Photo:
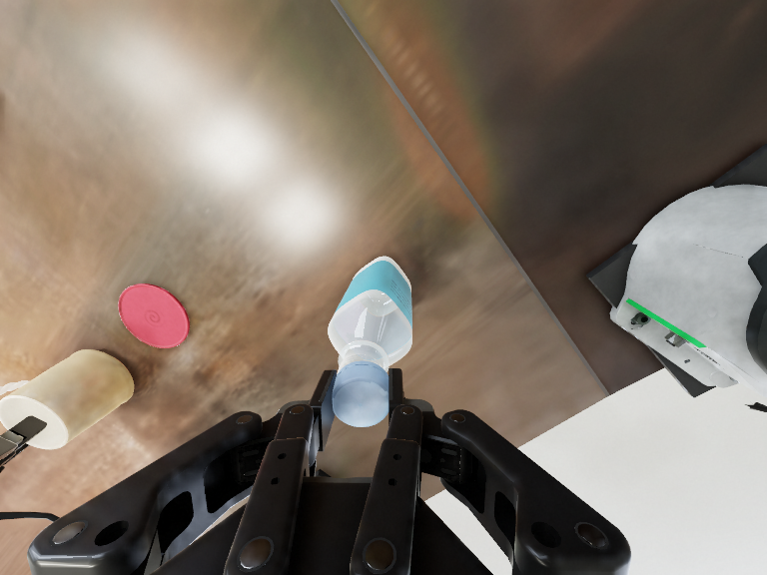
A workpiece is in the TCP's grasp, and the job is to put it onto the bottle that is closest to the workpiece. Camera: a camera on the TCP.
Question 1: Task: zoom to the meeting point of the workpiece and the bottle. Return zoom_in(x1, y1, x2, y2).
zoom_in(320, 330, 420, 430)
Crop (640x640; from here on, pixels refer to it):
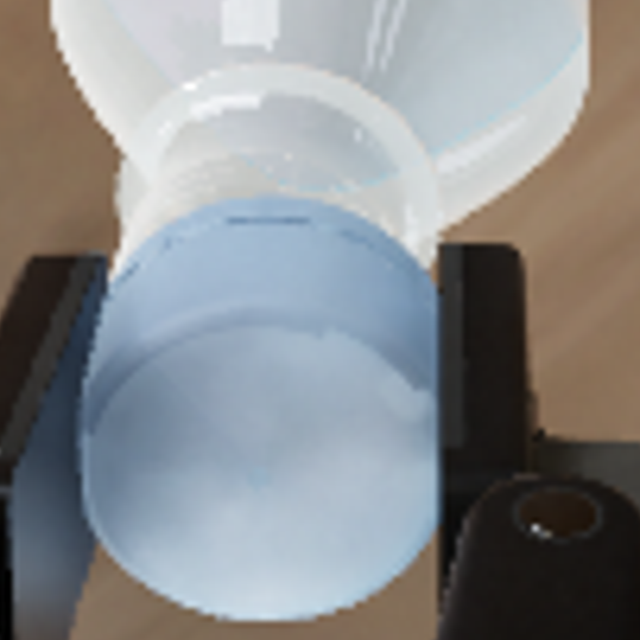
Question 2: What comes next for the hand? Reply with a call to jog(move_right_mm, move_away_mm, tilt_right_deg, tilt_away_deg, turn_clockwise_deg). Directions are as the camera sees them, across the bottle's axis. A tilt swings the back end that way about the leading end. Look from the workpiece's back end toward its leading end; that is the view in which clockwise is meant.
jog(-2.5, 3.5, -4, 5, 0)
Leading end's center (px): (274,348)
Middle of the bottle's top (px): (252,317)
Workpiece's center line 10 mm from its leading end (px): (266,425)
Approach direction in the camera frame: [0.08, -0.37, 0.93]
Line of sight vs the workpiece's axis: 36°
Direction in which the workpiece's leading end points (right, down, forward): [0.00, -0.31, 0.95]
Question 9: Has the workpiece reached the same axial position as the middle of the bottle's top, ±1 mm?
No
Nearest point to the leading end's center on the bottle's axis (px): (239,373)
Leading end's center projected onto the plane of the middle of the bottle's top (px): (286,292)
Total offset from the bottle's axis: 4.3 mm
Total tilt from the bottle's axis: 6°
